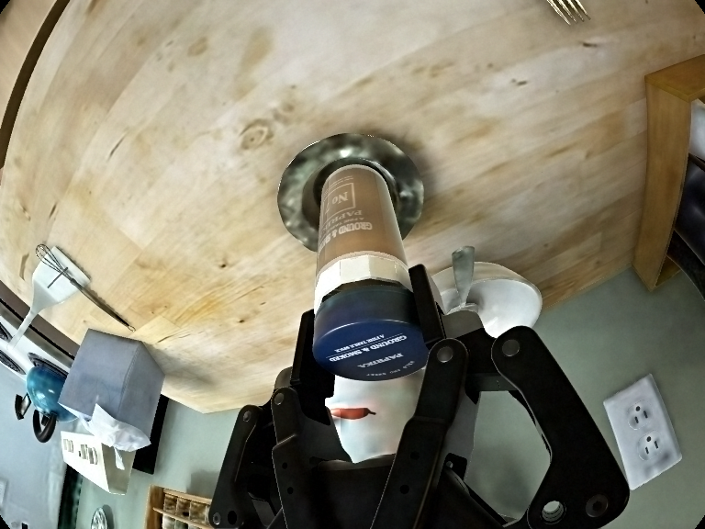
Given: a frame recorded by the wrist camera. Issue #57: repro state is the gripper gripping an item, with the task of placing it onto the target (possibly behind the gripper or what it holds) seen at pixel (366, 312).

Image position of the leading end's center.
x=374, y=324
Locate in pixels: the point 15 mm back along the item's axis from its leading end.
x=375, y=354
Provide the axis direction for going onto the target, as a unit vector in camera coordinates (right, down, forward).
[-0.05, -0.69, 0.73]
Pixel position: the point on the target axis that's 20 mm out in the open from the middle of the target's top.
x=369, y=351
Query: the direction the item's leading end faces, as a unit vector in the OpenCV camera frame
[0.02, -0.69, 0.73]
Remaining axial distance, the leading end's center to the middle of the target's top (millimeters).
5.9 mm
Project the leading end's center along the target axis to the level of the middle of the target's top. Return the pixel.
x=372, y=314
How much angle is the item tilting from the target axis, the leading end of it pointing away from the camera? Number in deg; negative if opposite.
0
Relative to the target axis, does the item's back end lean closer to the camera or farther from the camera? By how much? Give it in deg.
0°
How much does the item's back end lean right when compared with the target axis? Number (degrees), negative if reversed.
-3
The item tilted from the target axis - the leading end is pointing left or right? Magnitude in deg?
Right, 3°
